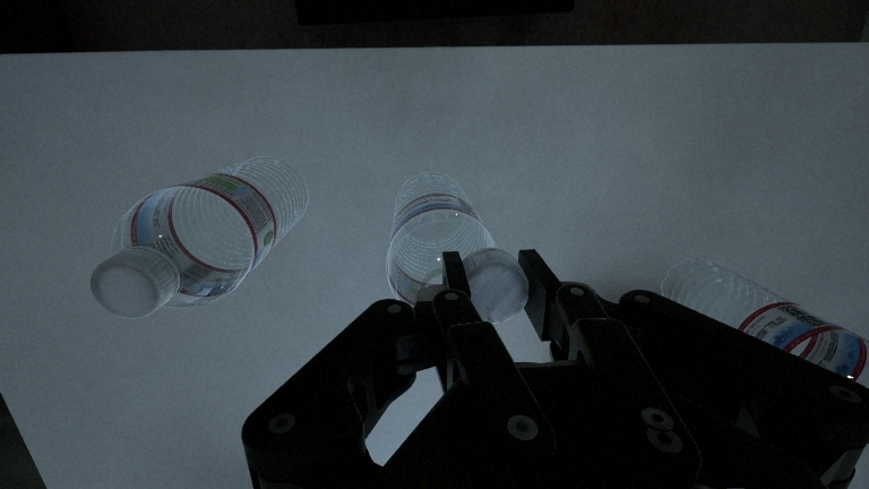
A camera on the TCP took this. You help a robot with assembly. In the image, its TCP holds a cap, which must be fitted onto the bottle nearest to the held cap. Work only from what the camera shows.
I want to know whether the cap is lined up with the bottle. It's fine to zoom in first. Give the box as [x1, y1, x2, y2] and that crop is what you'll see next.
[350, 140, 590, 380]
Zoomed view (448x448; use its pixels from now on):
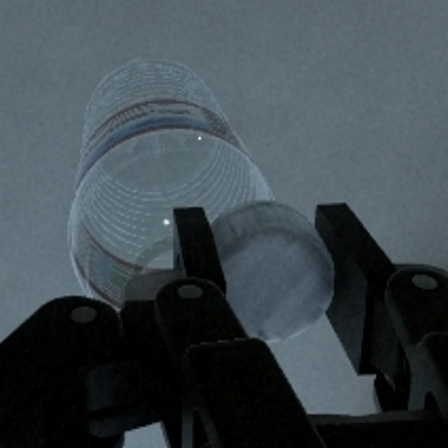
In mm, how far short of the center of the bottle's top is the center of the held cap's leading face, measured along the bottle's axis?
18.4 mm
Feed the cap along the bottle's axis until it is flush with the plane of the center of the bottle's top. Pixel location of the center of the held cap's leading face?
[246, 227]
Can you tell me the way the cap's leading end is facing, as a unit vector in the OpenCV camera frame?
[-0.05, -0.35, 0.93]
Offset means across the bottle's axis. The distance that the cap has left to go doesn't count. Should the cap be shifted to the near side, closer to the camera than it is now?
No
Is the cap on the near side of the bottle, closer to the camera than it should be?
Yes
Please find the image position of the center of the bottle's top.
[185, 289]
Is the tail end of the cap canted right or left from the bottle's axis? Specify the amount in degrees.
0 degrees
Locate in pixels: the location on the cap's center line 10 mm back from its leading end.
[268, 277]
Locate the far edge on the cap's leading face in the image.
[274, 309]
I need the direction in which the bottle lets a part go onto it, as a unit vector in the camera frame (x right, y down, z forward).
[-0.06, -0.34, 0.94]
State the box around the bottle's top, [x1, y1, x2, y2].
[127, 237, 242, 339]
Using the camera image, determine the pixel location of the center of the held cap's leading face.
[259, 257]
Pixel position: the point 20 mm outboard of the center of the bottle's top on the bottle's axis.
[192, 329]
